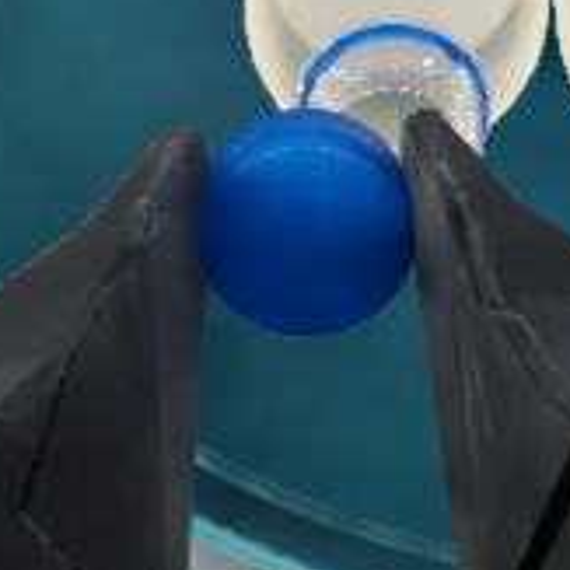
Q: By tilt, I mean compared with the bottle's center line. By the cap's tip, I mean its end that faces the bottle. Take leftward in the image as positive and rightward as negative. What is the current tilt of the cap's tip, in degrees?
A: 4°
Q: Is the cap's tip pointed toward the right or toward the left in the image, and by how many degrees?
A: Toward the left, 4°
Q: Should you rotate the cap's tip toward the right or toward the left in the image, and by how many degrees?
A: Toward the right, 4°
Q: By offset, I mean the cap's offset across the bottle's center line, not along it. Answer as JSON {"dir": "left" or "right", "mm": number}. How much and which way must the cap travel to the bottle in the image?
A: {"dir": "right", "mm": 12.4}
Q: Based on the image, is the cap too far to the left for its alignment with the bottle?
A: Yes
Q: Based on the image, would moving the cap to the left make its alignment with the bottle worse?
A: Yes
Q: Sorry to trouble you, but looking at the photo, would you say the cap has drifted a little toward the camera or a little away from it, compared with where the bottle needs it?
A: away
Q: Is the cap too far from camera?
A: Yes
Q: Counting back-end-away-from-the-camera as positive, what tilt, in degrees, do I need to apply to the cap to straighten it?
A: 14 degrees
